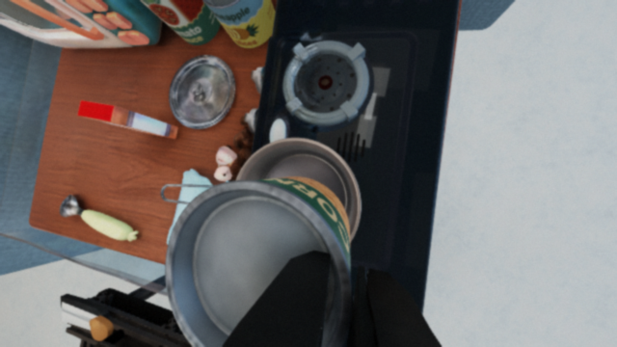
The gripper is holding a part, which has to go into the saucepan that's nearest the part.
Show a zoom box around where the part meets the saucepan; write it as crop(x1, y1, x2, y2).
crop(180, 57, 470, 347)
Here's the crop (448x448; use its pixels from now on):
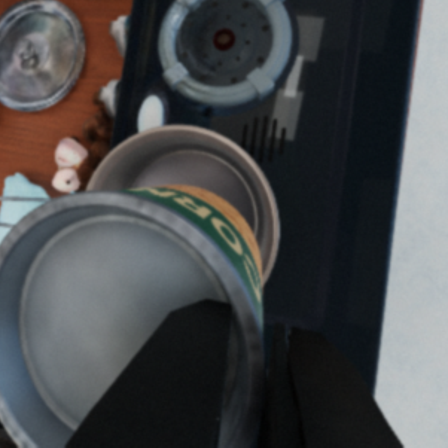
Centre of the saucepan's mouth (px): (173, 227)
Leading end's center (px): (178, 265)
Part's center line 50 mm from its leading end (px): (114, 337)
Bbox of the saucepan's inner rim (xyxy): [86, 133, 271, 326]
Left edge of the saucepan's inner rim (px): (85, 225)
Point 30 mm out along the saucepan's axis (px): (151, 237)
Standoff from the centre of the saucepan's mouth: 17.7 mm
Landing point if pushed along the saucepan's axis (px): (187, 255)
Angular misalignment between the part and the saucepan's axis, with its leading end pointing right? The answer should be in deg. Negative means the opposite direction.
3
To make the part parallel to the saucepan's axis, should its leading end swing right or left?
Left
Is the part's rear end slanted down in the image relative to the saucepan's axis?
Yes
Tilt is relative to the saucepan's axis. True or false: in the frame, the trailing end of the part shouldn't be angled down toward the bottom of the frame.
True
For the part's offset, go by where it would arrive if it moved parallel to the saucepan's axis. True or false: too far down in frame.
True
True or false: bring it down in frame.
False
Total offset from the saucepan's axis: 14.8 mm
